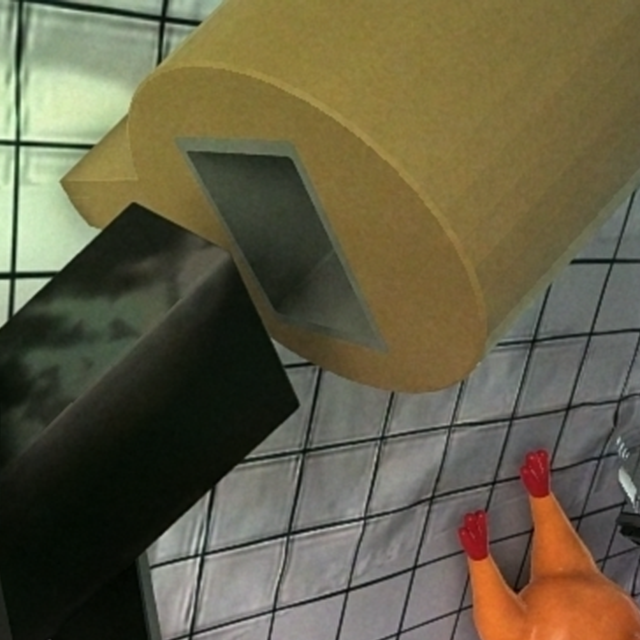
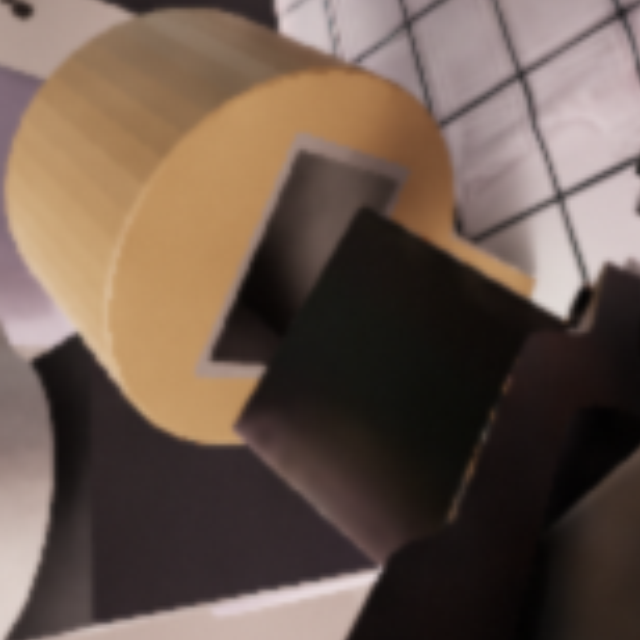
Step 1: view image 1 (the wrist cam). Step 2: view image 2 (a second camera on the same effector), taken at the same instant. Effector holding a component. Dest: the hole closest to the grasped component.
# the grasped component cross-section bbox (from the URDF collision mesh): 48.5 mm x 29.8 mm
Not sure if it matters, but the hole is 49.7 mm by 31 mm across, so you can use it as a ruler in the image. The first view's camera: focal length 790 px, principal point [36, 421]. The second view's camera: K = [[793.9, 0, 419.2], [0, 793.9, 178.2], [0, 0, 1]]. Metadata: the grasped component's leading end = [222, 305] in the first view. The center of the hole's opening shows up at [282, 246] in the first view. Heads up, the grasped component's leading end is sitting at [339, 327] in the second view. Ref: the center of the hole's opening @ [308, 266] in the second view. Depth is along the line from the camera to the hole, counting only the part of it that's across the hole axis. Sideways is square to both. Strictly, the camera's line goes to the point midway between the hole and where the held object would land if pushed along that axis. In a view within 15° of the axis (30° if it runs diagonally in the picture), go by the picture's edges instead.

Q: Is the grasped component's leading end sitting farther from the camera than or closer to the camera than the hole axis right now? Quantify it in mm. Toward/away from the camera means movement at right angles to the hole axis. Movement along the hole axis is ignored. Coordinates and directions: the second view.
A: closer, 3.1 mm
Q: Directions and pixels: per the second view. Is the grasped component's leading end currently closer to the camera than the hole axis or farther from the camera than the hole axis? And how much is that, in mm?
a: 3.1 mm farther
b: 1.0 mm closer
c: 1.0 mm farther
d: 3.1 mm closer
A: d
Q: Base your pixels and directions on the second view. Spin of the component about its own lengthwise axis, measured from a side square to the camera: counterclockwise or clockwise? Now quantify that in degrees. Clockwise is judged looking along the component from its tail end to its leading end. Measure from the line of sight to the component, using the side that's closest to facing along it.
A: counterclockwise, 10°
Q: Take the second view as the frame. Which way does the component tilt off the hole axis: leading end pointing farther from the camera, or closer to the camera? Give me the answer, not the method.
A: closer
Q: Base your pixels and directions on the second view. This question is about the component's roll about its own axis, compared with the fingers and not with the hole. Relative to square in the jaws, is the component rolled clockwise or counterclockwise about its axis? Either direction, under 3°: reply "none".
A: clockwise
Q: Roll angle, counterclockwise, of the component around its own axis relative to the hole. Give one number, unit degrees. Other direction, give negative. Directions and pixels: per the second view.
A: -10
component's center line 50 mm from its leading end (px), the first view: [42, 474]
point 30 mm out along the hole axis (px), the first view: [188, 345]
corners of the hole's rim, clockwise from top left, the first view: [185, 149], [291, 156], [378, 342], [275, 312]
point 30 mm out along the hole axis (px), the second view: [393, 330]
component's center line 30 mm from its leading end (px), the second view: [450, 407]
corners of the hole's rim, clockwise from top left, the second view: [300, 146], [399, 180], [315, 368], [207, 362]
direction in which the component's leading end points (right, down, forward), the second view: [-0.72, -0.36, 0.59]
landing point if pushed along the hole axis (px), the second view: [282, 281]
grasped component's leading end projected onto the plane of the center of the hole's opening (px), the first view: [291, 233]
